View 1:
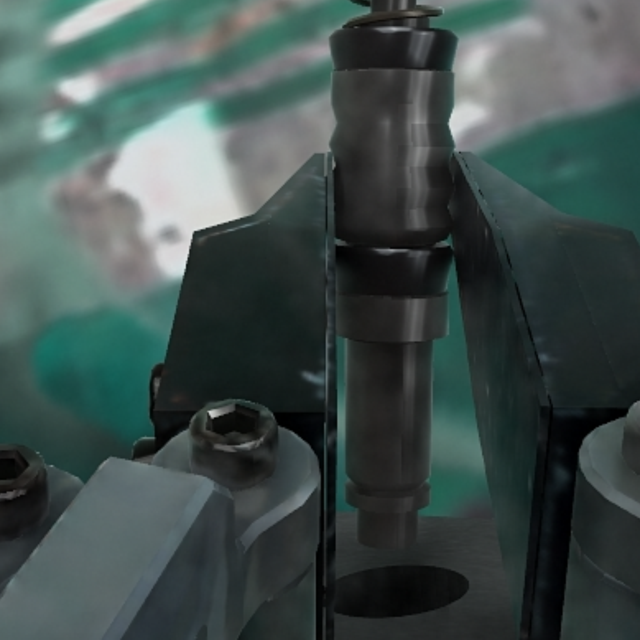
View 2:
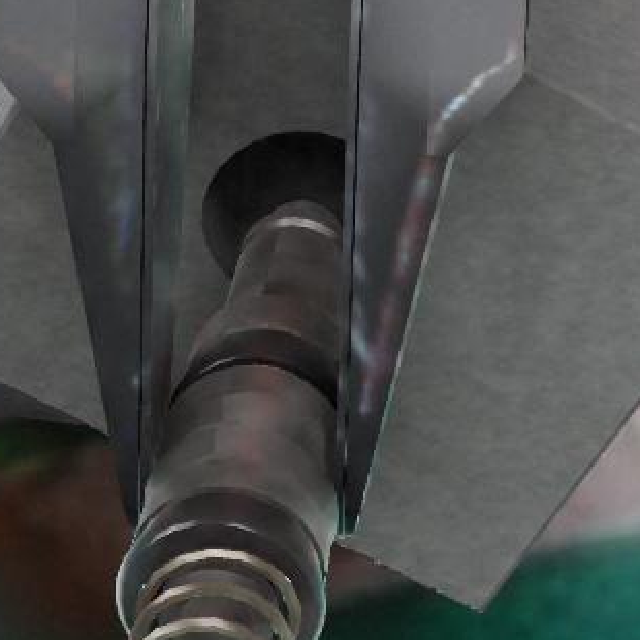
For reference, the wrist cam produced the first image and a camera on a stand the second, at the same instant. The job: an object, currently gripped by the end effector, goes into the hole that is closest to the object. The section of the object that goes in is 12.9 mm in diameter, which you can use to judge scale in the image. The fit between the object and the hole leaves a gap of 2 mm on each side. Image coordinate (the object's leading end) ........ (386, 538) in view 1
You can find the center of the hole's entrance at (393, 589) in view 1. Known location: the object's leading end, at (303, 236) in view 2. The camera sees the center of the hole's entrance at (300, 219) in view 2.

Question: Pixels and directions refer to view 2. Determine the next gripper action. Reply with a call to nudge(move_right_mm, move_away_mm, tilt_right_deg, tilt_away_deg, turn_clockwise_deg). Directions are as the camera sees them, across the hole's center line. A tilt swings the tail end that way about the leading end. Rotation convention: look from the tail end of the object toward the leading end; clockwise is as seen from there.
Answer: nudge(-0.2, 1.7, 6, 3, 0)
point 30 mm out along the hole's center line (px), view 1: (366, 323)
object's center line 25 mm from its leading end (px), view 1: (389, 313)
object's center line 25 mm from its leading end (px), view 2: (270, 382)
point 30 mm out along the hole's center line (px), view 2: (304, 406)
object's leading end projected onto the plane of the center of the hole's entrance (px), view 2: (302, 201)
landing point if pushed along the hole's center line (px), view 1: (392, 595)

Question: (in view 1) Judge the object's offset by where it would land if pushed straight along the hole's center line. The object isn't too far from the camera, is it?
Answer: No, it isn't.
